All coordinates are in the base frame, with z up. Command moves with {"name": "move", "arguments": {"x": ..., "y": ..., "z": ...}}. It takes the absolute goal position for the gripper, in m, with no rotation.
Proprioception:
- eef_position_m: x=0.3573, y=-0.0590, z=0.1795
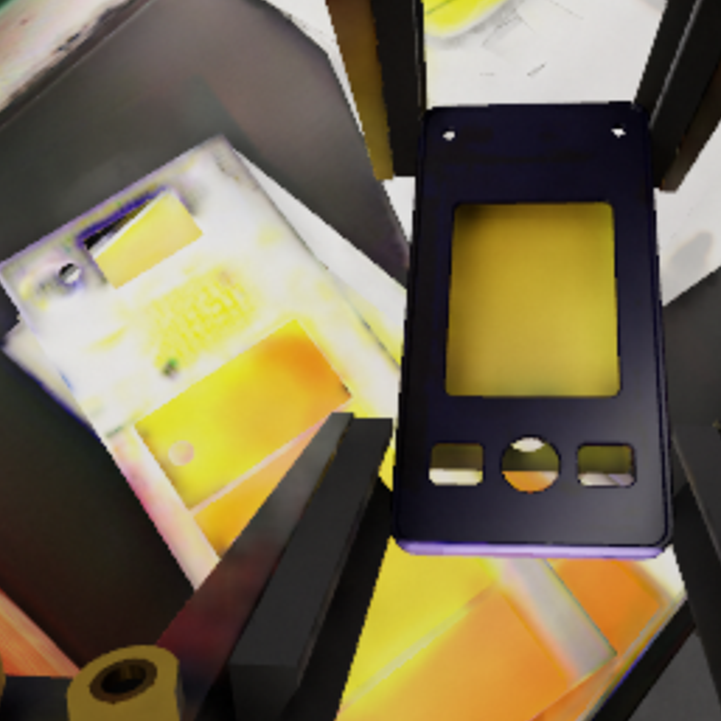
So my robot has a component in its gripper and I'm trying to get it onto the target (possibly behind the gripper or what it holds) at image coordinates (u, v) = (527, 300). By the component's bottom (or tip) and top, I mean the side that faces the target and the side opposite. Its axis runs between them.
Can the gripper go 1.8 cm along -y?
{"name": "move", "arguments": {"x": 0.3573, "y": -0.0770, "z": 0.1795}}
